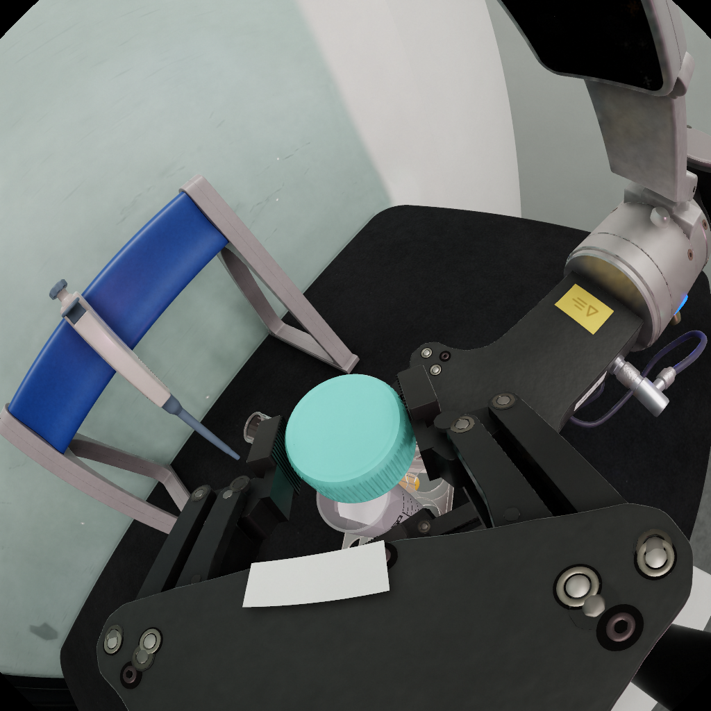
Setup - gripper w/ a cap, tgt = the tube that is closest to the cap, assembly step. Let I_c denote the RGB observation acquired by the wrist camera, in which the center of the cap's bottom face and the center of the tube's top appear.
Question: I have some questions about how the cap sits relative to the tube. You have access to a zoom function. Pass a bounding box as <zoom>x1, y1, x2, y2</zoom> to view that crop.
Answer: <zoom>220, 350, 490, 620</zoom>
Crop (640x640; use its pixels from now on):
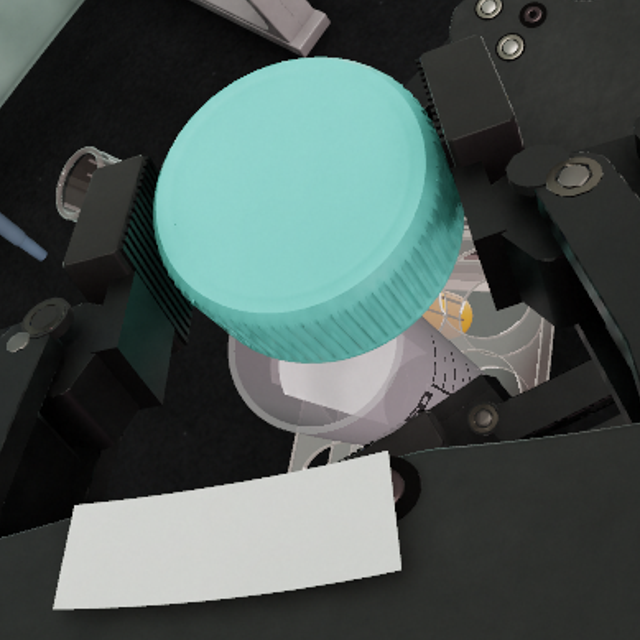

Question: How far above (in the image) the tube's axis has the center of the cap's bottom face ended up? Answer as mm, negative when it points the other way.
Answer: 8.3

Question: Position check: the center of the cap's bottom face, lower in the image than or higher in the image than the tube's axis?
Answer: Higher

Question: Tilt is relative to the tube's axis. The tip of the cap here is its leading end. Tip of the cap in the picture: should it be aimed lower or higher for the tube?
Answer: higher

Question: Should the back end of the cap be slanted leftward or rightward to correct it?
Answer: It should be slanted leftward.

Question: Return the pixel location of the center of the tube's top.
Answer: (312, 341)

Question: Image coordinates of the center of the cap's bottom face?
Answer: (323, 227)

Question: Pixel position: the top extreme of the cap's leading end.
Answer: (326, 109)

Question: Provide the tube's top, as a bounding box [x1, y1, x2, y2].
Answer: [227, 254, 402, 434]

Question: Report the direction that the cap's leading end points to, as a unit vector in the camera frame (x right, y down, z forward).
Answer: [0.31, 0.62, 0.72]

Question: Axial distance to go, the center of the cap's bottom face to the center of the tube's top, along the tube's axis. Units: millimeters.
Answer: 24.9 mm

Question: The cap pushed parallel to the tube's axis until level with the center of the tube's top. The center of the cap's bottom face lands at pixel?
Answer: (381, 282)
